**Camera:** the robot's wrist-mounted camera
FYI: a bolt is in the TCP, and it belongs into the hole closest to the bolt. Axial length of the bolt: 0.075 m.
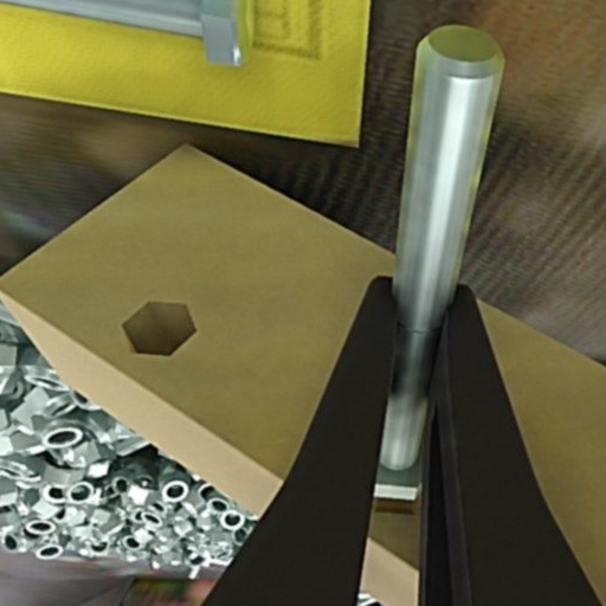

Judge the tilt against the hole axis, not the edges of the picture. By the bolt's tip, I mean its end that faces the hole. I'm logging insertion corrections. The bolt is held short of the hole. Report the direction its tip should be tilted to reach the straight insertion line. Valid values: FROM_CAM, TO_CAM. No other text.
FROM_CAM

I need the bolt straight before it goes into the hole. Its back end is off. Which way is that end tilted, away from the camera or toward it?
Away from the camera.

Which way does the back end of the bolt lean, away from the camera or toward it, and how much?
Away from the camera, 3 degrees.

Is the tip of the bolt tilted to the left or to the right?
The tip is tilted to the left.
